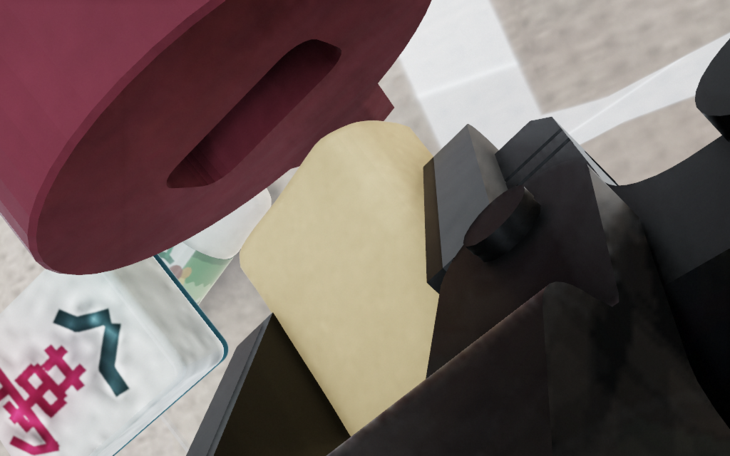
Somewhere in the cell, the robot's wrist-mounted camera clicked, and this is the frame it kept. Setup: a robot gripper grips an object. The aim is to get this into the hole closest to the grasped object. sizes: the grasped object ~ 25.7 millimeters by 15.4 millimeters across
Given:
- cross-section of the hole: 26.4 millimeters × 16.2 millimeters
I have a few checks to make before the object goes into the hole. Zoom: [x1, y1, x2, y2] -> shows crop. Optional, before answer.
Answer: [60, 0, 490, 430]
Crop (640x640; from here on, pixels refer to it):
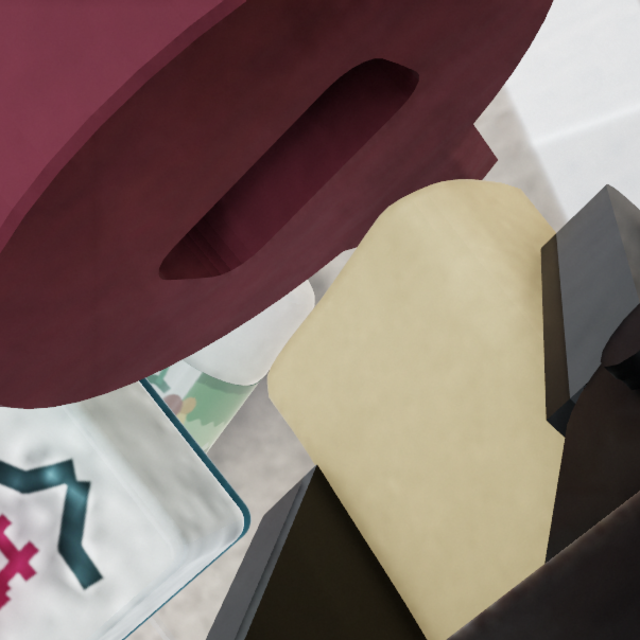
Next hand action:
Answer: Swing the object's back end 4° to the right and 16° further from the camera, pivoting on its leading end. Turn it 16° clockwise, as seen from its back end. Shift the object 1.6 mm further from the camera. Then guide it straight in.
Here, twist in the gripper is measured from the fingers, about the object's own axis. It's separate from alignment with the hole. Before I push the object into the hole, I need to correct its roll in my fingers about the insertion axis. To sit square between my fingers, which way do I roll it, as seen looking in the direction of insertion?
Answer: Clockwise
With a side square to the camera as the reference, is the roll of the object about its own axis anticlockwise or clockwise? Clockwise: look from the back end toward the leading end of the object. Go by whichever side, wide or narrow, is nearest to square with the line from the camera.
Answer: Anticlockwise
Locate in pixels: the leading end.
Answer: [385, 283]
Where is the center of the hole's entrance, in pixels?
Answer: [291, 175]
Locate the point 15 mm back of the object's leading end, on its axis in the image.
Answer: [485, 422]
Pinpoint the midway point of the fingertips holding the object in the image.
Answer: [528, 468]
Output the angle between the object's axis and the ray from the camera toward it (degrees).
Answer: 61°
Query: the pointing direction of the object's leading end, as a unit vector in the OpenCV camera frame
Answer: [-0.54, -0.73, 0.42]
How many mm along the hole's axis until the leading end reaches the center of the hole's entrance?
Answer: 12.7 mm
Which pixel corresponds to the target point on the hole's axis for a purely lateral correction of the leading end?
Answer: [385, 287]
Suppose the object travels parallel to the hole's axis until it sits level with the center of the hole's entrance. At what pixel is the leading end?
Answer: [289, 169]
